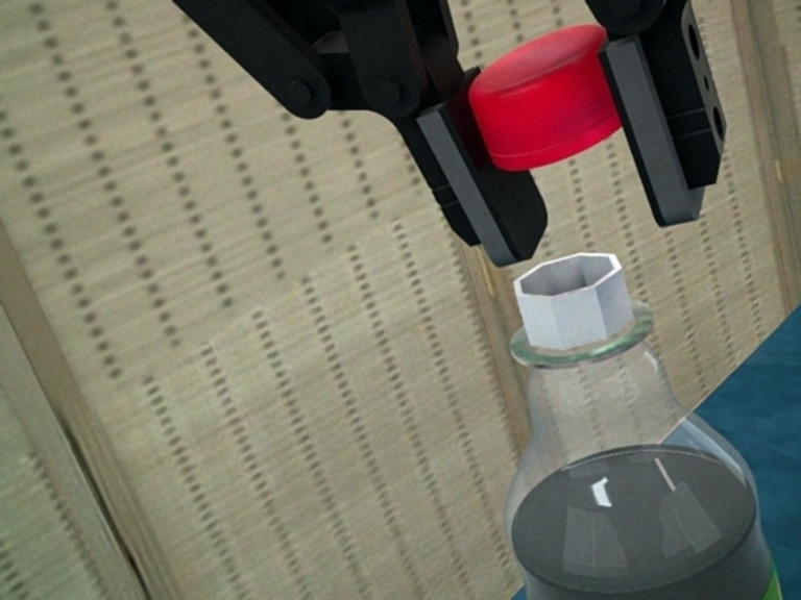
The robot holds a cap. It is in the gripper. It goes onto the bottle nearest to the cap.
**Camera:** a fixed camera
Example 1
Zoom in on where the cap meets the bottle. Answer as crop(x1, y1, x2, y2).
crop(381, 0, 801, 420)
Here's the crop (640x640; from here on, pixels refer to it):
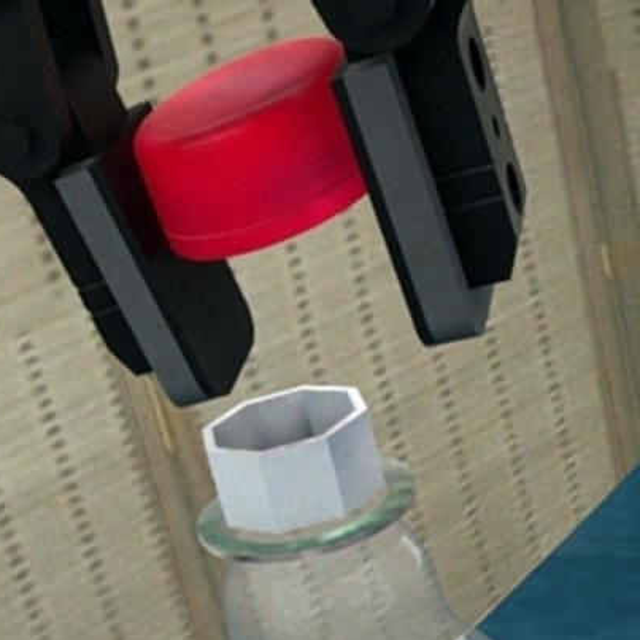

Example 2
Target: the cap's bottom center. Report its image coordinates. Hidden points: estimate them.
(280, 198)

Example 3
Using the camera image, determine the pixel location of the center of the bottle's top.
(282, 418)

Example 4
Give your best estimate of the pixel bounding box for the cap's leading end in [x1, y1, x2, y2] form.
[172, 138, 395, 261]

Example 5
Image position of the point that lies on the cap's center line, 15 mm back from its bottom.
(236, 93)

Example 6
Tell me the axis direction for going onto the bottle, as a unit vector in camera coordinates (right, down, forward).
[0.30, 0.90, 0.33]

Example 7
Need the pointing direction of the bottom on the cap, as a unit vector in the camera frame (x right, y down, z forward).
[0.44, 0.80, 0.40]

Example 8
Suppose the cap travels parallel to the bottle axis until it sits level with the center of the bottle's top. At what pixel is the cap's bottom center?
(339, 435)

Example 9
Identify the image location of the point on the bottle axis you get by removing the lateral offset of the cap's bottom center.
(223, 196)

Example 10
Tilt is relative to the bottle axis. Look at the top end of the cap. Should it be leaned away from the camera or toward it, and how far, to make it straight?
Away from the camera, 7 degrees

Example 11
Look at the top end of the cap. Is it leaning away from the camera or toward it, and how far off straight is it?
Toward the camera, 7 degrees

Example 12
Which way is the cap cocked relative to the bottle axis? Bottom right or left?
right

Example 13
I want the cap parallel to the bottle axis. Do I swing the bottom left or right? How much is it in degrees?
left, 8 deg

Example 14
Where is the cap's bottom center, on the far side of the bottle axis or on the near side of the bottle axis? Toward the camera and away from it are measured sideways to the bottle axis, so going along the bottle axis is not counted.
near side

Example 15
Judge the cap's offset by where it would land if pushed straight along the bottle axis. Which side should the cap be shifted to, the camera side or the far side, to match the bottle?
The far side, 11.9 mm.

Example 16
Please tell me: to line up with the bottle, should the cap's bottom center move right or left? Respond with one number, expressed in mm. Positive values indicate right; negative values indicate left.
-7.2

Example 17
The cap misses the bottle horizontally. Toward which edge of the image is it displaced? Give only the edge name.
right
